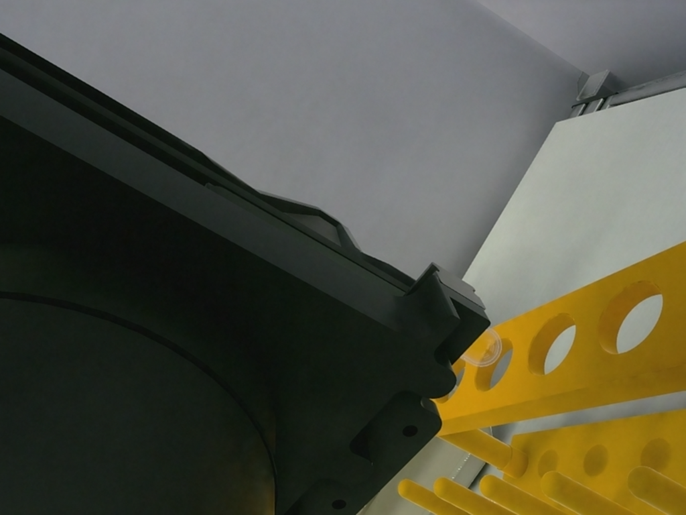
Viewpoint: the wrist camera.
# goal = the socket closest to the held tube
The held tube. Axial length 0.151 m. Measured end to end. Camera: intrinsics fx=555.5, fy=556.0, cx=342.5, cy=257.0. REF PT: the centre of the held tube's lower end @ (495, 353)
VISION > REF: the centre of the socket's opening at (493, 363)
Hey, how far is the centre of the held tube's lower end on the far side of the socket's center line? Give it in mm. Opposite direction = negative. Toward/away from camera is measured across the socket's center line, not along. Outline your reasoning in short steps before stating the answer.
Leading end at (495, 353), socket at (493, 363)
Gap along the axis ≈ 3.4 mm
Pushed straight in, it lands at (502, 358)
Its miss has a component of 5.9 px towards the camera
Scale that way ≈ 1.26 px/mm
Offset = 5.9 / 1.26 = 4.7 mm
Answer: -4.7
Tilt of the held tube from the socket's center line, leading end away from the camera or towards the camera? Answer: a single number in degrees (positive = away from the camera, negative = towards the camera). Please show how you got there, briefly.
If it were straight, the held tube would be seen about 64° from end-on
It's seen about 52° from end-on
Its back end leans 64 - 52 = 12° towards the camera, so its leading end points away from the camera
Answer: 12
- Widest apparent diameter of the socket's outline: 59 px
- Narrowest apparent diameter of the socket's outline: 27 px
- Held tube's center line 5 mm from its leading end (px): (485, 348)
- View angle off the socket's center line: 64 degrees
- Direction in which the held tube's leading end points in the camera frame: [0.81, 0.47, 0.34]
